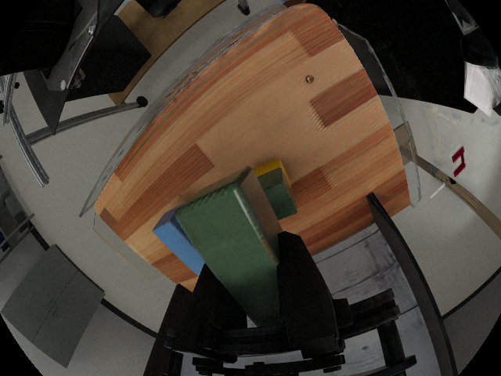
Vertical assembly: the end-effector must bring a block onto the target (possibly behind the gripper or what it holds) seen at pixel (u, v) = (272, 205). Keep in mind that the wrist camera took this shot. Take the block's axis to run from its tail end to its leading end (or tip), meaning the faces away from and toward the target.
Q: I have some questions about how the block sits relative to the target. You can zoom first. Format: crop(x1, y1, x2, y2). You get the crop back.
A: crop(130, 140, 330, 340)
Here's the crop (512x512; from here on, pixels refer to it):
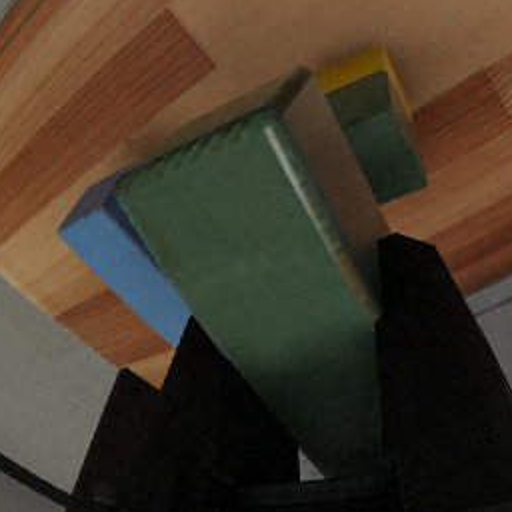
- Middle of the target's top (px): [364, 167]
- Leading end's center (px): [340, 276]
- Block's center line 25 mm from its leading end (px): [323, 358]
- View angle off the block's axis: 36 degrees
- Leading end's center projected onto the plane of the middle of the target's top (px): [345, 166]
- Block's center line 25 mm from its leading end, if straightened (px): [334, 374]

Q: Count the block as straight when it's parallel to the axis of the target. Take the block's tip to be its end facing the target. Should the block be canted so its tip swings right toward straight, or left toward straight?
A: Left

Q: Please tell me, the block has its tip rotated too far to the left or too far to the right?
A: Too far to the right.

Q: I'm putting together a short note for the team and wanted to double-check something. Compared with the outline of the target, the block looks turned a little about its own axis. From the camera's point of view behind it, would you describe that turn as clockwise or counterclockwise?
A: Clockwise

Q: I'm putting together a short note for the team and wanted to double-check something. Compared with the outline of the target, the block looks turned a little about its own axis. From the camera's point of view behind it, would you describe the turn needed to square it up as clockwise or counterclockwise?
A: Counterclockwise

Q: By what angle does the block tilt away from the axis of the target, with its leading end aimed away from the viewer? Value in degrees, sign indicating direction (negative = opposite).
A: 11
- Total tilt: 12 degrees
